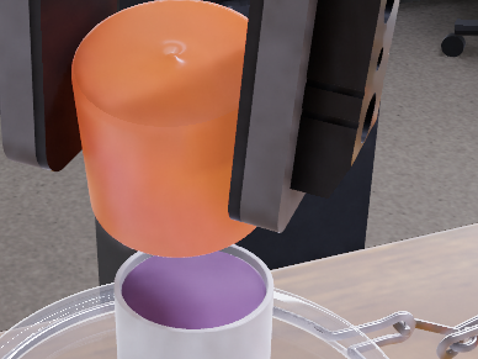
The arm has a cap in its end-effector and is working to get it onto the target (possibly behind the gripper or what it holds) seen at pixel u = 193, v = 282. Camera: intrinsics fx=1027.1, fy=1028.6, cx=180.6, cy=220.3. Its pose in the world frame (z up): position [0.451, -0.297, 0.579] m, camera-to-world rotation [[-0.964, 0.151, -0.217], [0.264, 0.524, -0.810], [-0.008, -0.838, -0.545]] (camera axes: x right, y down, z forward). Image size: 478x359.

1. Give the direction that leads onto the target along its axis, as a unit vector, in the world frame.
[0.00, 0.00, -1.00]
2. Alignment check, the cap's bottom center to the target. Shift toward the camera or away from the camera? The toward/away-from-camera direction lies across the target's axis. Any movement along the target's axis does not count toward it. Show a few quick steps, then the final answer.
Bottom at (181, 187), target at (193, 282)
Gap along the axis ≈ 16.6 mm
Pushed straight on, it lands at (182, 278)
Its miss has a component of 3.8 px away from the camera
Scale that way ≈ 3.79 px/mm
Offset = 3.8 / 3.79 = 1.0 mm
Final answer: Toward
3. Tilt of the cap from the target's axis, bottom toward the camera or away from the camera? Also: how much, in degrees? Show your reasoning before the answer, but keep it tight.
If it were straight, the cap would be seen about 59° from end-on
It's seen about 44° from end-on
Its top leans 59 - 44 = 15° toward the camera, so its bottom points away from the camera
Final answer: Away, 15°
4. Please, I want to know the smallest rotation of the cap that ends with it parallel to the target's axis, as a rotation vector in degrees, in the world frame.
[14, -6, 0]
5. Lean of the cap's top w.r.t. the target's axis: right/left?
Left
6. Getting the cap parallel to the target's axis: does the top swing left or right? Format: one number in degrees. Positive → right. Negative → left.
2
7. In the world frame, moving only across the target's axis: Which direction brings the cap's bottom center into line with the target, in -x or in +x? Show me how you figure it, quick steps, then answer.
Move right ≈ 1.8 mm, along [-0.96, 0.27, 0.00]
Move away from the camera ≈ -1.0 mm, along [-0.27, -0.96, 0.00]
x: 1.8 × -0.96 + -1.0 × -0.27 = -1.5 mm
Final answer: -x
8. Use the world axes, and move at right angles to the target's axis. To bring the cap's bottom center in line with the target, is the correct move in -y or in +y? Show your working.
Move right ≈ 1.8 mm, along [-0.96, 0.27, 0.00]
Move away from the camera ≈ -1.0 mm, along [-0.27, -0.96, 0.00]
y: 1.8 × 0.27 + -1.0 × -0.96 = 1.4 mm
Final answer: +y
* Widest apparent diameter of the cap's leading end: 183 px
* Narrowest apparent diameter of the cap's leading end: 133 px
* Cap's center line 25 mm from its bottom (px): (172, 55)
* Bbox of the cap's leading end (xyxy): [90, 124, 273, 258]
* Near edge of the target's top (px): (194, 333)
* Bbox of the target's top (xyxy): [114, 237, 274, 332]
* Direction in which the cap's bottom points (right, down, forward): [0.05, 0.66, 0.75]
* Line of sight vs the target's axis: 54°
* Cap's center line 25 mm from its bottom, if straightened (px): (180, 29)
